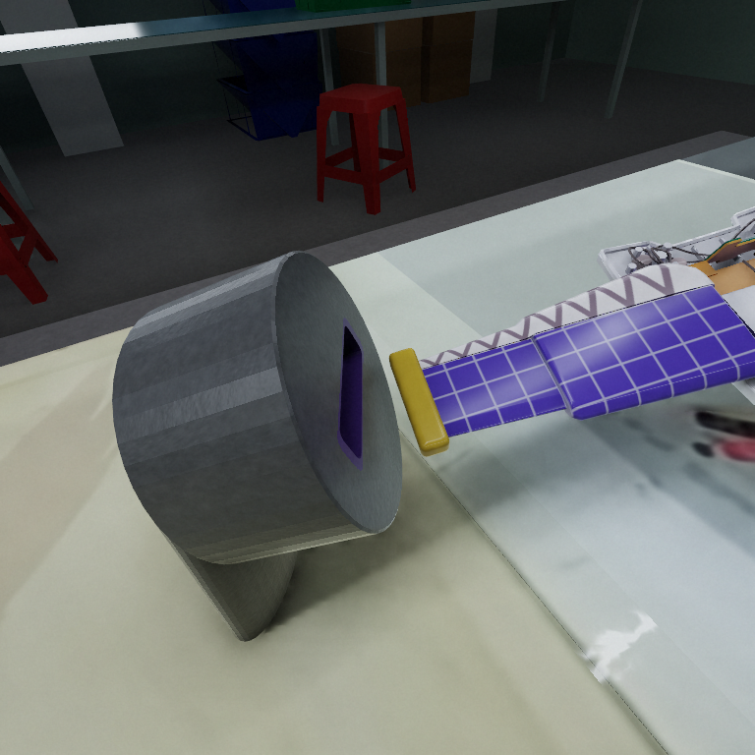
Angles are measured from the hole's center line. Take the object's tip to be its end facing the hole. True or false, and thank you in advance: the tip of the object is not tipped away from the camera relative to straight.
True
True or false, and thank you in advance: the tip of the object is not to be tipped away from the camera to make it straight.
False
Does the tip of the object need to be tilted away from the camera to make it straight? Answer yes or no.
yes
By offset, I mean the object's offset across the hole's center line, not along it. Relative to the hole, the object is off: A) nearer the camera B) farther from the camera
B
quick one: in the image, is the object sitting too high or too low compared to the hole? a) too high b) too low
b
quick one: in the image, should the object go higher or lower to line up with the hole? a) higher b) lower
a
